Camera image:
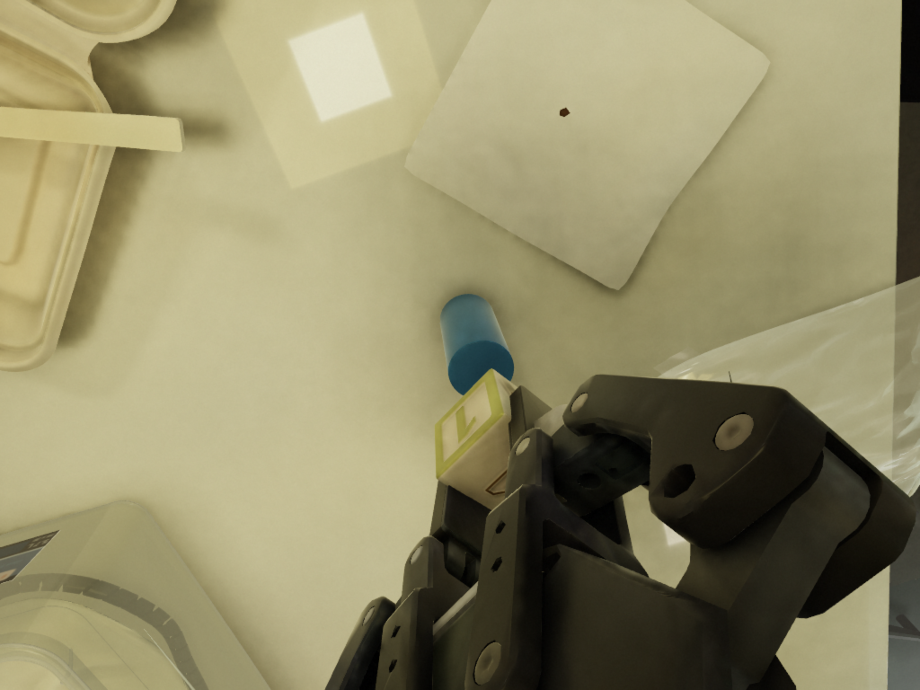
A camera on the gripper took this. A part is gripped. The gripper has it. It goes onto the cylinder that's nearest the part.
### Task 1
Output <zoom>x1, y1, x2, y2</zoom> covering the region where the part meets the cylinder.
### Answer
<zoom>370, 200, 660, 490</zoom>
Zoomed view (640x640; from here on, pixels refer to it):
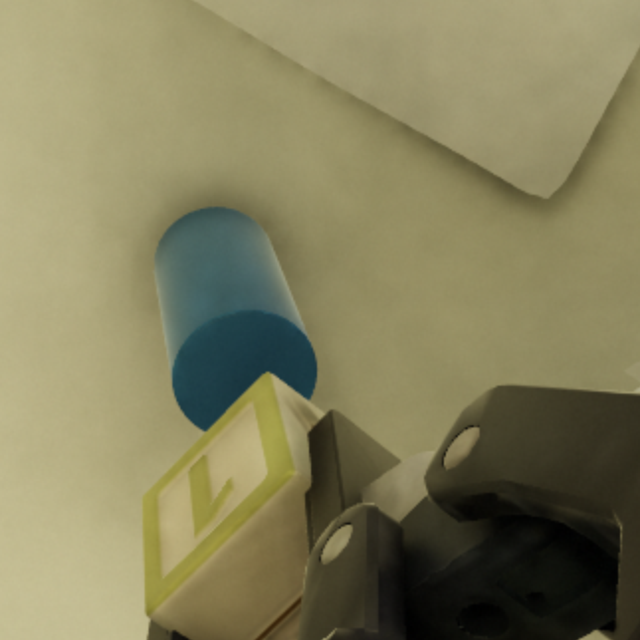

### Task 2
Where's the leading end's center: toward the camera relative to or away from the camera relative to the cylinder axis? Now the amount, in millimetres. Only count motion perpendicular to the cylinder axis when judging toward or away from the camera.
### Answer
toward, 8.0 mm

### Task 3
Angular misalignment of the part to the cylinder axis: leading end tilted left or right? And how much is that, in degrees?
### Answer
right, 1°

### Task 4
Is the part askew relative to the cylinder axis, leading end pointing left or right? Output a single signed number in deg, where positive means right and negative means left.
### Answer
1

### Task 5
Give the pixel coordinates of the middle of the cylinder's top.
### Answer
[245, 378]

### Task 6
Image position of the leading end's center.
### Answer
[274, 486]

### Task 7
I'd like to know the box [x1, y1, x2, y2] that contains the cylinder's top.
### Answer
[172, 310, 318, 441]

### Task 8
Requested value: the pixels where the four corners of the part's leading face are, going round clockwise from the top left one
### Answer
[264, 365], [409, 475], [284, 596], [139, 497]

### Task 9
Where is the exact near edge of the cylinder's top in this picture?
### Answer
[227, 313]

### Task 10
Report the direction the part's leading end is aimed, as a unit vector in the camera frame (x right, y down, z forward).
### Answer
[-0.07, -0.41, 0.91]

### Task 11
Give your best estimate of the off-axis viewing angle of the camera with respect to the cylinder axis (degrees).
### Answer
29°

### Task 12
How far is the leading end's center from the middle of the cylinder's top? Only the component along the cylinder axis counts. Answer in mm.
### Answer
51.0 mm

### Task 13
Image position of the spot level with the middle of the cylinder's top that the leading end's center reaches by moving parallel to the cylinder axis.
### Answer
[235, 343]

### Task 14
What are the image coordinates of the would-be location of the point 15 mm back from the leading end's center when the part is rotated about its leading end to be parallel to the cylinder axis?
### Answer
[290, 542]
